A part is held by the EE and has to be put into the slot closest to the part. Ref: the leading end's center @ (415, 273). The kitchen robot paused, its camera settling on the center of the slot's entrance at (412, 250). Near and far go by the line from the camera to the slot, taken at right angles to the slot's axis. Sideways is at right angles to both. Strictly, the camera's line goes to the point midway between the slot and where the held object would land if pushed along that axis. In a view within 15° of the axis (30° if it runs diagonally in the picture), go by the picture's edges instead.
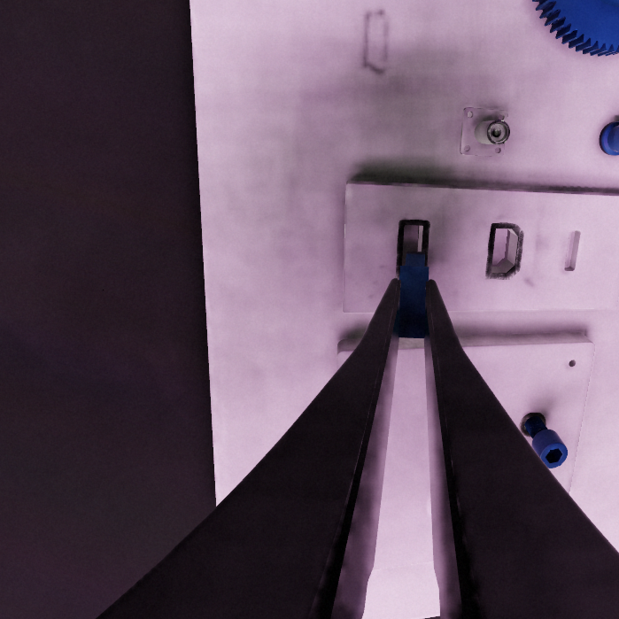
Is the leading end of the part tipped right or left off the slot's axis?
right
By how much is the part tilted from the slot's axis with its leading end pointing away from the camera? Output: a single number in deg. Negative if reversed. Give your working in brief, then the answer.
Leading end at (415, 273)
20 mm back along its center line: (412, 310)
If it were straight, that would be at (425, 296)
The difference has a component of 8.4 px farther from the camera
At about 2.97 px/mm, that's 8.4 / 2.97 = 2.8 mm
Its back end leans asin(2.8 / 20) = 8° that way, so its leading end points closer to the camera
Answer: -8
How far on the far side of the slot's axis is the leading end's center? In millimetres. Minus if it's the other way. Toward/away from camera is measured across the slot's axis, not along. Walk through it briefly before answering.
Leading end at (415, 273), slot at (412, 250)
Gap along the axis ≈ 9.8 mm
Pushed straight in, it lands at (411, 264)
Its miss has a component of 12.6 px farther from the camera
Scale that way ≈ 2.5 px/mm
Offset = 12.6 / 2.5 = 5.0 mm
Answer: +5.0
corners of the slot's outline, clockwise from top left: (404, 224), (423, 225), (420, 274), (401, 274)
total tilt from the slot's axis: 18°
